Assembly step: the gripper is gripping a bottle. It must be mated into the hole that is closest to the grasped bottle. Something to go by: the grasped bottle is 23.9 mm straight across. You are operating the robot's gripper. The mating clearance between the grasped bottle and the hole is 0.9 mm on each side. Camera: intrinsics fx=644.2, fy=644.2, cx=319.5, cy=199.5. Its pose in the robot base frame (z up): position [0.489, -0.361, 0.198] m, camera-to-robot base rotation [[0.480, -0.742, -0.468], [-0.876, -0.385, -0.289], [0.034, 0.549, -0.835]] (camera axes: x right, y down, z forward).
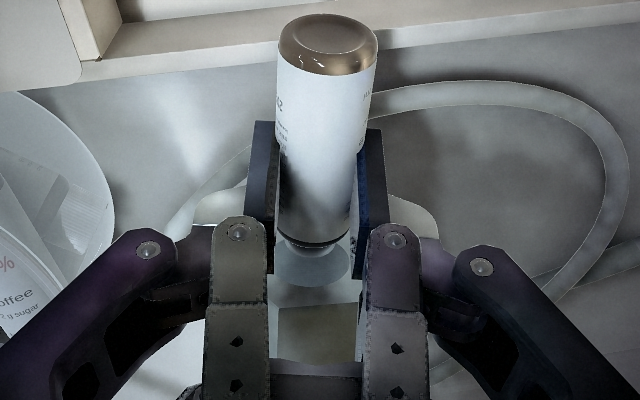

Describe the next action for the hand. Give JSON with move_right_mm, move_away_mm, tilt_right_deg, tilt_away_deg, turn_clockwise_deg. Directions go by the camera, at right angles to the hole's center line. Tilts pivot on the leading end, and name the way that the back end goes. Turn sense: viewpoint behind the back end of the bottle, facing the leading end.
{"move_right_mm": -0.1, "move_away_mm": -1.5, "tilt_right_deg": -1, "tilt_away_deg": 10, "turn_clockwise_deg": 0}

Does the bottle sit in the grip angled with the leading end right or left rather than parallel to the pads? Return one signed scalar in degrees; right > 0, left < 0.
0

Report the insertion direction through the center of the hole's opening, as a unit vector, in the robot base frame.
[-0.90, -0.43, 0.00]

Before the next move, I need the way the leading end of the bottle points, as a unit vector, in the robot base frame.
[-0.89, -0.41, -0.17]

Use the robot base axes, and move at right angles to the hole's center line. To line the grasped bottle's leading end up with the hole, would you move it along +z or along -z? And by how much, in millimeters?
+z, 1.5 mm

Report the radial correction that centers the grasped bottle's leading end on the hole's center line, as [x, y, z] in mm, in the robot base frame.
[-0.1, 0.1, 1.5]
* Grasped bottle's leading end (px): (310, 238)
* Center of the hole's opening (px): (308, 259)
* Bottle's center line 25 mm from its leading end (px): (315, 177)
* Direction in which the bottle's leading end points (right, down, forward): [-0.07, 0.73, 0.68]
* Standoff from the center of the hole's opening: 7.1 mm
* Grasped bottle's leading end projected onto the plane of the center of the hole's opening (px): (309, 256)
